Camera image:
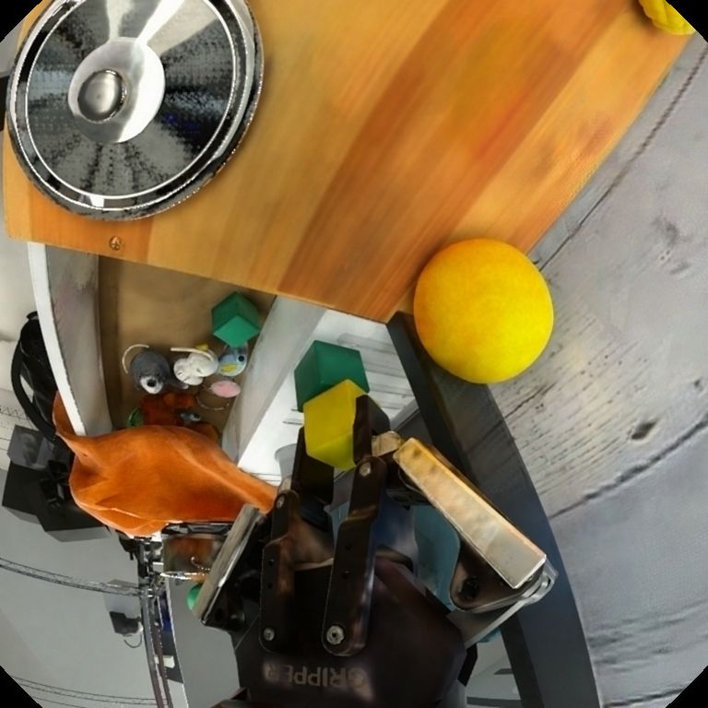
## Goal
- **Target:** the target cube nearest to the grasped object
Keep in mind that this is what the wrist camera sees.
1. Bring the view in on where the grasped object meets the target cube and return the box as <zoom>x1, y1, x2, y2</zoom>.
<zoom>270, 320, 430, 480</zoom>
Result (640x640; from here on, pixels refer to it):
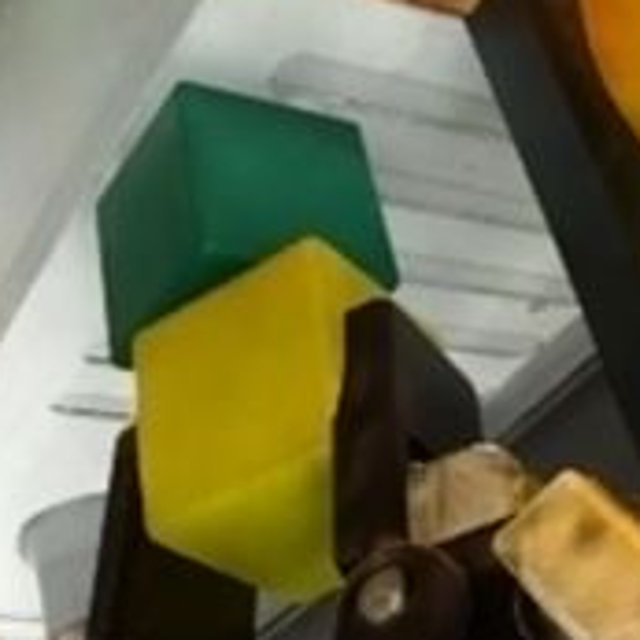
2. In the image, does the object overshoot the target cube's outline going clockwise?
Yes.
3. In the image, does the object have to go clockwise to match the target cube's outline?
No.
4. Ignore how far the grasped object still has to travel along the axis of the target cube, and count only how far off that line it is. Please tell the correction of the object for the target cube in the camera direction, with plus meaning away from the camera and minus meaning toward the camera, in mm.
+2.8 mm
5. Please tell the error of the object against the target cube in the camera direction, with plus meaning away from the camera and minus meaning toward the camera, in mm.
-2.8 mm
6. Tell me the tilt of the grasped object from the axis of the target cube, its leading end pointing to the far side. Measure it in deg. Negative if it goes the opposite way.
5
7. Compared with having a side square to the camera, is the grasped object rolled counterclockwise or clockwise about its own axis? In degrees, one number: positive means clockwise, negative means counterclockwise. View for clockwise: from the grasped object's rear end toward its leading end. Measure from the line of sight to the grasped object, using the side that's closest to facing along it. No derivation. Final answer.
-32
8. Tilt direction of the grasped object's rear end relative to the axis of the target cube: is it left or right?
left
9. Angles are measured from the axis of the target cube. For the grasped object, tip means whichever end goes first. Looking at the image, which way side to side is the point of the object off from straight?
Right
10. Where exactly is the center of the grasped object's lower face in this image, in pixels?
x=289, y=333
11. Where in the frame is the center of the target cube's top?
x=256, y=332
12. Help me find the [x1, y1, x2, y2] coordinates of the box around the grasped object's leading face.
[126, 227, 445, 420]
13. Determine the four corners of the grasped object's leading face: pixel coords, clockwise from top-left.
x=126, y=332, x=312, y=227, x=445, y=332, x=271, y=420
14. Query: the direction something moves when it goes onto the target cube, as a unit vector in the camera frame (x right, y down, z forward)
[-0.20, -0.75, 0.62]
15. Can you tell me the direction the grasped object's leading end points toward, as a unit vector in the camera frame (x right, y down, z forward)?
[-0.14, -0.71, 0.69]
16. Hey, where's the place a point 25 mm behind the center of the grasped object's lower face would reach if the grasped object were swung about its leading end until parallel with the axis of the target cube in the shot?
x=328, y=509
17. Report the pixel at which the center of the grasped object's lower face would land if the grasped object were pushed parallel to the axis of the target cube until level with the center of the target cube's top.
x=285, y=314
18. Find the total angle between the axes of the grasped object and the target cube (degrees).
6°
